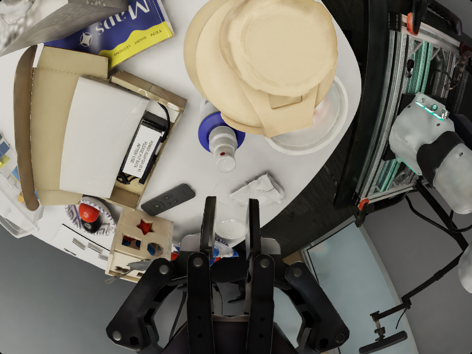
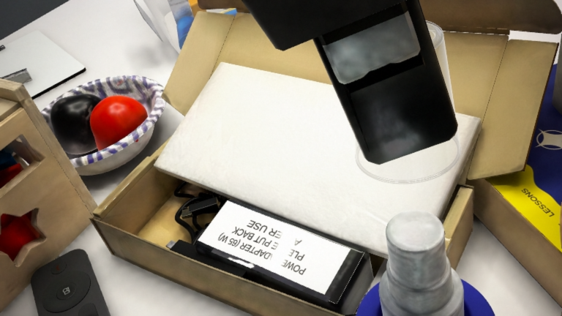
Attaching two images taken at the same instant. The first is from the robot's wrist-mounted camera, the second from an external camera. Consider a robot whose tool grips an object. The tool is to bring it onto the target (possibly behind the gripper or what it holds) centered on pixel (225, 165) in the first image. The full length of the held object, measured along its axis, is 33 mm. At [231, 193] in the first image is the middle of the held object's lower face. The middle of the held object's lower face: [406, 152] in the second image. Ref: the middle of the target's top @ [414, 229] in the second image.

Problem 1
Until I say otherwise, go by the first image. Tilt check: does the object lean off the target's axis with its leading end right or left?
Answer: right
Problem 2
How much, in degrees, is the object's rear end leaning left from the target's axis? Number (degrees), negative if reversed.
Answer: 6
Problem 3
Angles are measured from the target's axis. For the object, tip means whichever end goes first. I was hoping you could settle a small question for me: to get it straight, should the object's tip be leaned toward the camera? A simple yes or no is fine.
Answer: Yes
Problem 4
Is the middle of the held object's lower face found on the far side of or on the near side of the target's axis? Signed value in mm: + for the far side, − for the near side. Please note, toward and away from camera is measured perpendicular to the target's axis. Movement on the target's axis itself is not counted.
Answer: 0.5
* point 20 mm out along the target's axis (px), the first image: [228, 181]
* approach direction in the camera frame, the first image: [-0.12, -0.65, 0.75]
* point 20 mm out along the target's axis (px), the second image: [410, 183]
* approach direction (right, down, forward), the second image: [0.21, 0.74, 0.63]
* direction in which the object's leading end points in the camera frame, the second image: [0.20, 0.81, 0.55]
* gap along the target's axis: 32.9 mm
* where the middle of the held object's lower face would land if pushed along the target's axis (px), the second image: [414, 233]
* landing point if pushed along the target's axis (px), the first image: [227, 165]
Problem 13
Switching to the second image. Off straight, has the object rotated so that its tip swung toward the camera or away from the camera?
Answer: Toward the camera
